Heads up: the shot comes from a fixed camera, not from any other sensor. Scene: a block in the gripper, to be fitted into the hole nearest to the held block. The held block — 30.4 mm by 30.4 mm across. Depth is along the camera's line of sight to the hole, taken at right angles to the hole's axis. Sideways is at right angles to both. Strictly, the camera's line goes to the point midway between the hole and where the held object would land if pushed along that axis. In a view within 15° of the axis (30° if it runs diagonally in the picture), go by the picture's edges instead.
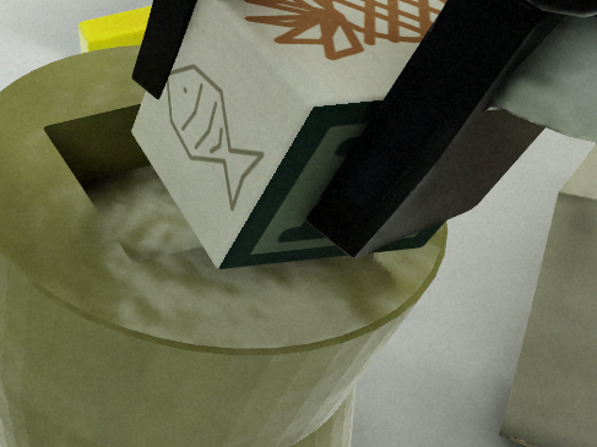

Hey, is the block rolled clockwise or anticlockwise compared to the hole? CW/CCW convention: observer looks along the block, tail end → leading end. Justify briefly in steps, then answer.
Across its leading end, its midline runs from (214, 123) to (320, 261)
Matched to the hole, that would run from (207, 124) to (329, 260)
So it's rolled about 5° clockwise
Final answer: clockwise
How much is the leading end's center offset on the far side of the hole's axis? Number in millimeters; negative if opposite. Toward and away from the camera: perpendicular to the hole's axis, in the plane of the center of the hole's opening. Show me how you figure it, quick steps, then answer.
Leading end at (262, 185), hole at (178, 165)
Gap along the axis ≈ 6.5 mm
Pushed straight in, it lands at (251, 213)
Its miss has a component of 28.3 px nearer to the camera
Scale that way ≈ 4.05 px/mm
Offset = 28.3 / 4.05 = 7.0 mm
Final answer: -7.0
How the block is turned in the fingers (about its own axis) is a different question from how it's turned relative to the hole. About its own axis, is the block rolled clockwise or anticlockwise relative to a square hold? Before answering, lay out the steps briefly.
Across its leading end, its midline runs from (214, 123) to (320, 261)
Square in the fingers, that would run from (194, 127) to (345, 255)
So it's rolled about 15° clockwise
Final answer: clockwise
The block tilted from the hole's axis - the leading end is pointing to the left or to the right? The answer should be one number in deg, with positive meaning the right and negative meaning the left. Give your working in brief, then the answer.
Leading end at (262, 185)
30 mm back along its center line: (355, 21)
If it were straight, that would be at (329, 21)
The difference has a component of 26.0 px to the right
At about 9.45 px/mm, that's 26.0 / 9.45 = 2.8 mm
Its tail end leans asin(2.8 / 30) = 5° that way, so its leading end points to the left
Final answer: -5
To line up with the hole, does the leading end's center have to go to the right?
no
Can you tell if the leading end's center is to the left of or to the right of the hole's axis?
right
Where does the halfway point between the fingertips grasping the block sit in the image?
(278, 142)
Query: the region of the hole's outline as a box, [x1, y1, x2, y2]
[41, 85, 346, 263]
